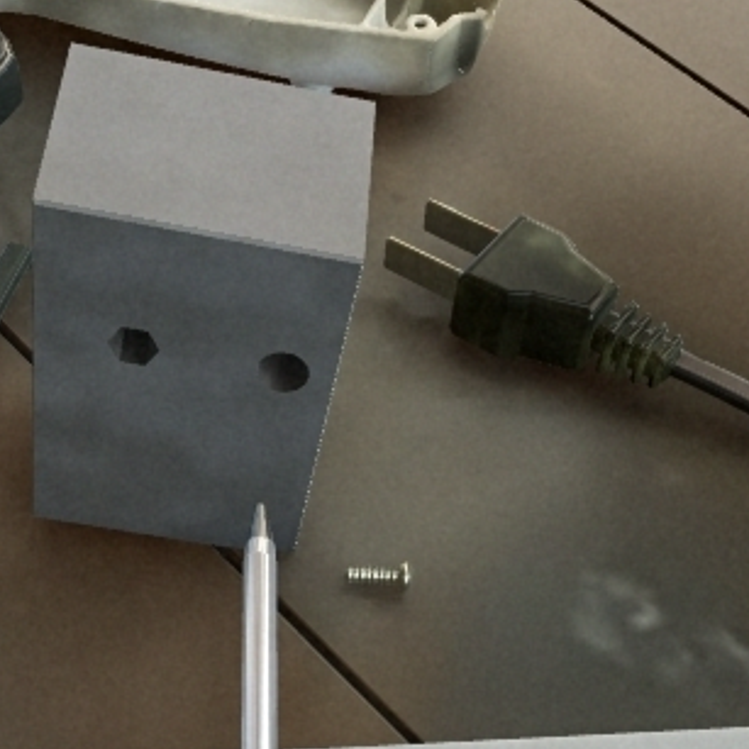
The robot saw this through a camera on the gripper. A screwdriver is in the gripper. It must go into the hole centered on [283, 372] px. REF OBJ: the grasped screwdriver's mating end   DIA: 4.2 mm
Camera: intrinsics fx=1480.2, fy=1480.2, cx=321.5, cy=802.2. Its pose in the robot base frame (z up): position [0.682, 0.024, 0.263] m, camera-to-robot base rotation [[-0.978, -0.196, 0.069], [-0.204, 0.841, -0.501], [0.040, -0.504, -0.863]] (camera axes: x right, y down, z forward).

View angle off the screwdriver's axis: 50°
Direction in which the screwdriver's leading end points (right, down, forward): [-0.02, -0.87, 0.49]
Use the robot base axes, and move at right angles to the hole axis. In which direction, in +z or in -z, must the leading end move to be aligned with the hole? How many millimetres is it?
+z, 9.7 mm
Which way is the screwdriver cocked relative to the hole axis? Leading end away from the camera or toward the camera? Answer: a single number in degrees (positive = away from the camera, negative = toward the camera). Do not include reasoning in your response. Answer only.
-1
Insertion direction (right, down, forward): [0.06, -0.86, 0.51]
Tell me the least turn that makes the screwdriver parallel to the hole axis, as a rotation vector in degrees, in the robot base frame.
[1, 0, -5]
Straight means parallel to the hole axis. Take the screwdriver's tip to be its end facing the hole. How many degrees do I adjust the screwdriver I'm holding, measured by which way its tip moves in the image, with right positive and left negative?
5°
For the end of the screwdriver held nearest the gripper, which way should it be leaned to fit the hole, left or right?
left
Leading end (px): (259, 505)
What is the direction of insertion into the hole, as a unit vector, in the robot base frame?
[0.14, -0.99, 0.00]
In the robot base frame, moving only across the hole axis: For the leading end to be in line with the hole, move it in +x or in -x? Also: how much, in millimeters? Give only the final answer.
-x, 1.8 mm
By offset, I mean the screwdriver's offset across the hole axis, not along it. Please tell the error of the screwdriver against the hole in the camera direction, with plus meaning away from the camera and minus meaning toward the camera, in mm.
+9.8 mm
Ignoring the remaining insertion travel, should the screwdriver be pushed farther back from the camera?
No.
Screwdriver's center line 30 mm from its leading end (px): (260, 695)
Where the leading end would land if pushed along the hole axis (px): (268, 424)
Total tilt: 5°
